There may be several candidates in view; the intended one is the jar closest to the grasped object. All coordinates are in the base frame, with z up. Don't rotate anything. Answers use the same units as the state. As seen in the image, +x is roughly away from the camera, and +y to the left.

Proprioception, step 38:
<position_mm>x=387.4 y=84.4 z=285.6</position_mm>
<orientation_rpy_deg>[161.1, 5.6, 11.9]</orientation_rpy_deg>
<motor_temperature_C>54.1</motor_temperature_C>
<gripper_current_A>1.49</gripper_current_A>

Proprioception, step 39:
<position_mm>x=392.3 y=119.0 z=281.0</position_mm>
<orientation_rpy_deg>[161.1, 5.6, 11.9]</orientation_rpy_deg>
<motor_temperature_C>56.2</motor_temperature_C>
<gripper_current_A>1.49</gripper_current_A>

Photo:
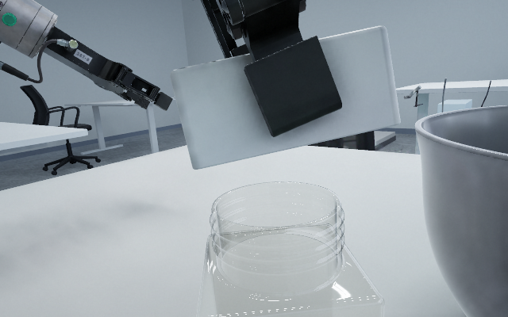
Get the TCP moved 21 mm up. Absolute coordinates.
x=392.3 y=119.0 z=302.0
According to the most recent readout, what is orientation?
[161.1, 5.6, 11.9]
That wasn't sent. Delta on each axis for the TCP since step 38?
x=4.9 y=34.6 z=-4.6
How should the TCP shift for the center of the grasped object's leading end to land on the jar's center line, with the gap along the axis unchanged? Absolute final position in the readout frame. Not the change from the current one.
x=389.8 y=122.6 z=281.0
